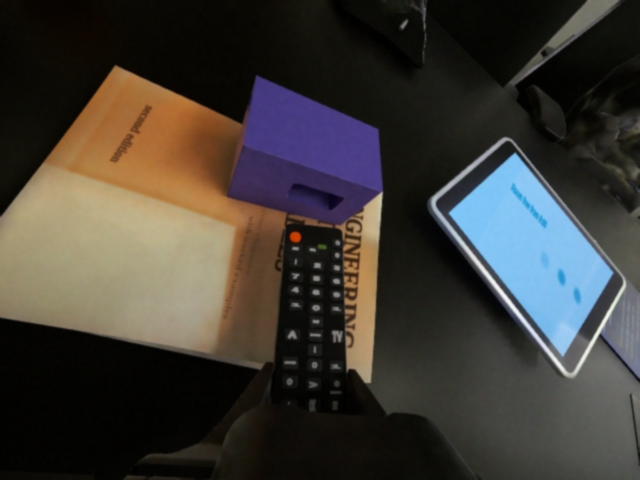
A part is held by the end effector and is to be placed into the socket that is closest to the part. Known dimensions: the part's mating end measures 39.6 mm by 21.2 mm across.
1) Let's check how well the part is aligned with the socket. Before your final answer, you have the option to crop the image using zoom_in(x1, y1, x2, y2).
zoom_in(120, 130, 440, 450)
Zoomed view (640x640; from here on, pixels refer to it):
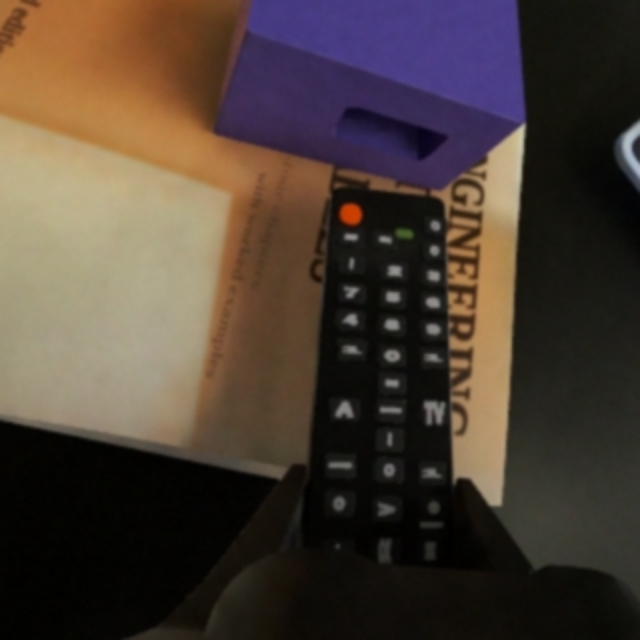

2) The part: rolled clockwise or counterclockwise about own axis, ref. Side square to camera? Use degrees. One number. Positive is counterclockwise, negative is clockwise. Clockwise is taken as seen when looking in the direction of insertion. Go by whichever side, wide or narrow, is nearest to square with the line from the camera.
-12

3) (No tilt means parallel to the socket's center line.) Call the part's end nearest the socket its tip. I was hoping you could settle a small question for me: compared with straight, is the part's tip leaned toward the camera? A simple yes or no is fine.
Yes

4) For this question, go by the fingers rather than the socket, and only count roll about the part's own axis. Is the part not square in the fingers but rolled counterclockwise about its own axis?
No

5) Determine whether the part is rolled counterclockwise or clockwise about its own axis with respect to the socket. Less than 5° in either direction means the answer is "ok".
Counterclockwise

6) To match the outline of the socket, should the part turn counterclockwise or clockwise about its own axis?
Clockwise

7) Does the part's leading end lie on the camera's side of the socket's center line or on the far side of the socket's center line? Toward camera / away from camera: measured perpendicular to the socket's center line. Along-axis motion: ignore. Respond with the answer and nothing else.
Camera's side

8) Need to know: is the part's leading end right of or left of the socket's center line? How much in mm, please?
Left, 0.2 mm
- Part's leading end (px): (385, 200)
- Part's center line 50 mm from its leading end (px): (380, 346)
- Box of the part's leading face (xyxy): [332, 184, 440, 213]
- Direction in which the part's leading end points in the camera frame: [0.02, -0.94, 0.35]
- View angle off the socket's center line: 57°
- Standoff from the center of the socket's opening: 28.6 mm
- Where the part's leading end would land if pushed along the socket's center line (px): (388, 131)
